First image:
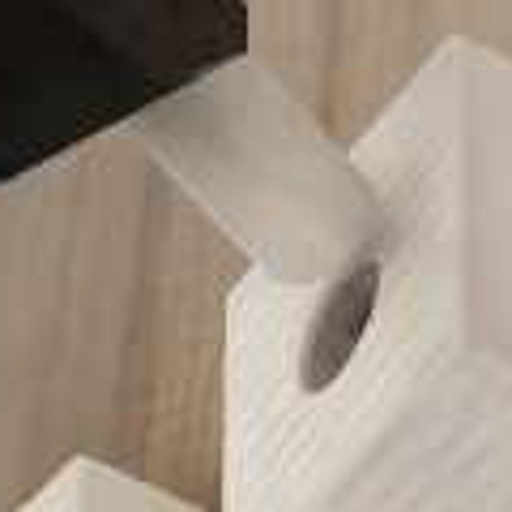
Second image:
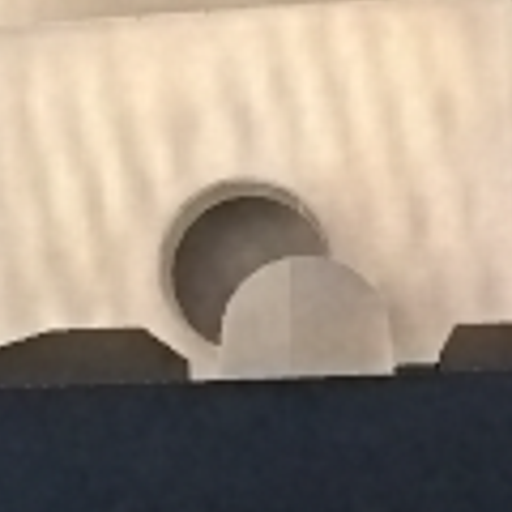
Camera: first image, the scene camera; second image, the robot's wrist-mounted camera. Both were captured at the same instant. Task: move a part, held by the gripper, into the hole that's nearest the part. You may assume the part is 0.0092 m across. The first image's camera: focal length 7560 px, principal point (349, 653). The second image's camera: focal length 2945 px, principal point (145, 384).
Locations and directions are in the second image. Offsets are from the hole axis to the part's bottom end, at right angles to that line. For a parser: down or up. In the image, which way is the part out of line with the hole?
down
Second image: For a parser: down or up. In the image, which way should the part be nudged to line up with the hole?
up
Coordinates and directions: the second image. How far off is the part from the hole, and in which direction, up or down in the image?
3.8 mm down
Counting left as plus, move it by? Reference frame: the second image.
3.4 mm
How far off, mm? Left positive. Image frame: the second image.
-3.4 mm
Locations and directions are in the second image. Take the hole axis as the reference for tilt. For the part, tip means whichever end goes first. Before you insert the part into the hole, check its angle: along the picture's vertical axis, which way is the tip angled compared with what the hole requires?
Up
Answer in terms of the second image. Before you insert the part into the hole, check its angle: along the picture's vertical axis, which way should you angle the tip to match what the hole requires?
Down
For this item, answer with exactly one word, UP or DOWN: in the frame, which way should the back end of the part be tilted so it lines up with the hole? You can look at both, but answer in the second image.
UP
